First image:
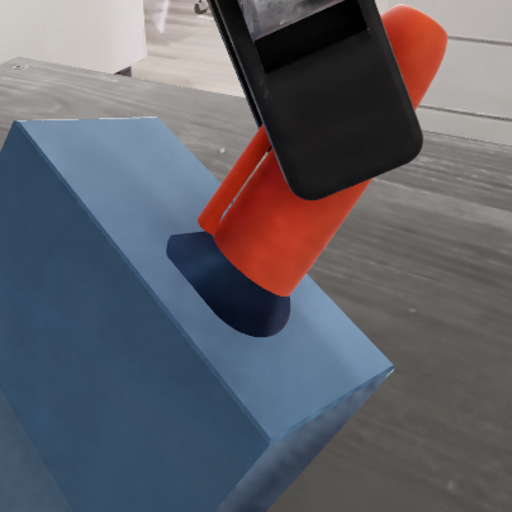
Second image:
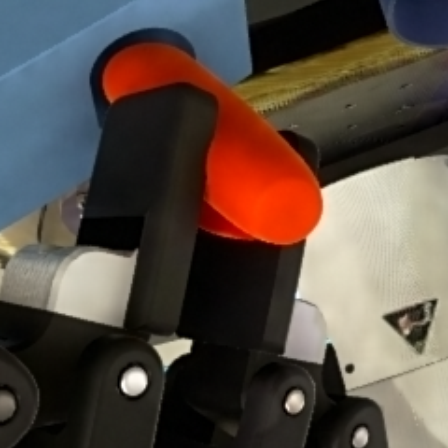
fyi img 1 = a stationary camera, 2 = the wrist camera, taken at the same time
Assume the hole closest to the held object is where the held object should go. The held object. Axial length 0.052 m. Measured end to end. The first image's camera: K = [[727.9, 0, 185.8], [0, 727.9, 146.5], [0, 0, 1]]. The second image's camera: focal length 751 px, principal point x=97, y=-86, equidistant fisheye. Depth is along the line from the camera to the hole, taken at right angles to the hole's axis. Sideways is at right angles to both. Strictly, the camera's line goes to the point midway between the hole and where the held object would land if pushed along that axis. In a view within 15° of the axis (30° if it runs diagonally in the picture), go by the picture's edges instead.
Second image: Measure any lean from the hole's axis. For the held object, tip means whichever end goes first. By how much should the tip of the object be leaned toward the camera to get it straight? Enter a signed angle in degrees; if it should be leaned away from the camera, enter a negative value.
19°
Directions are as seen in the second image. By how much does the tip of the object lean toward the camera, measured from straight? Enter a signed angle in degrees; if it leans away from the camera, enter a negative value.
-19°
